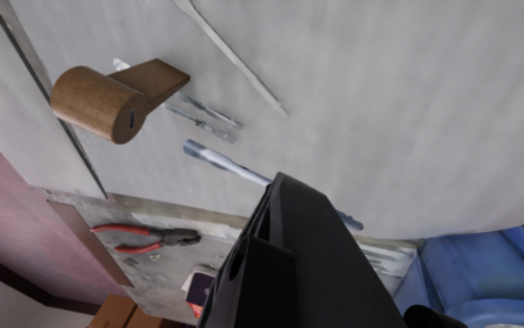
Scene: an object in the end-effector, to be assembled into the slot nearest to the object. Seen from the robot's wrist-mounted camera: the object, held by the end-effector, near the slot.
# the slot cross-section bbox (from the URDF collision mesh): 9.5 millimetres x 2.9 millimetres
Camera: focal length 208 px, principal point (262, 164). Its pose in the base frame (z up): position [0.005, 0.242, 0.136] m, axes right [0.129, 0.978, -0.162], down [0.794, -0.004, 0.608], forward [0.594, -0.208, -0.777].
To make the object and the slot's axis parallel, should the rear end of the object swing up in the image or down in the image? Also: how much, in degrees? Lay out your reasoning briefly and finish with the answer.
Leading end at (183, 144)
50 mm back along its center line: (284, 191)
If it were straight, that would be at (284, 192)
The difference has a component of 0.8 px up in the image
At about 2.13 px/mm, that's 0.8 / 2.13 = 0.4 mm
Its rear end leans asin(0.4 / 50) = 0° that way
So: 0°
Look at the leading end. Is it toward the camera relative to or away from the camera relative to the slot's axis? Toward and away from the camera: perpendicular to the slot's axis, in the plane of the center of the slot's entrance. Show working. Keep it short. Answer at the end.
Leading end at (183, 144), slot at (132, 119)
Gap along the axis ≈ 25.5 mm
Pushed straight in, it lands at (126, 117)
Its miss has a component of 6.4 px toward the camera
Scale that way ≈ 1.18 px/mm
Offset = 6.4 / 1.18 = 5.4 mm
So: toward
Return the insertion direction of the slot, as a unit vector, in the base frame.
[-0.55, -0.84, 0.00]
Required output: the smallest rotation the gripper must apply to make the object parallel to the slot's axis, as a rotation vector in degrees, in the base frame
[0, 0, 0]
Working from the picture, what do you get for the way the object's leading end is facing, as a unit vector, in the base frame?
[-0.54, -0.84, 0.01]
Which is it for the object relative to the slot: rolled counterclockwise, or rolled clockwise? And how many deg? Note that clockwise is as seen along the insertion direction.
clockwise, 3°
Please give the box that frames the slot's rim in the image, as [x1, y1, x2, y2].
[129, 109, 134, 128]
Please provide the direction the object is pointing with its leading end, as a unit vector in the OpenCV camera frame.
[-0.89, -0.42, -0.16]
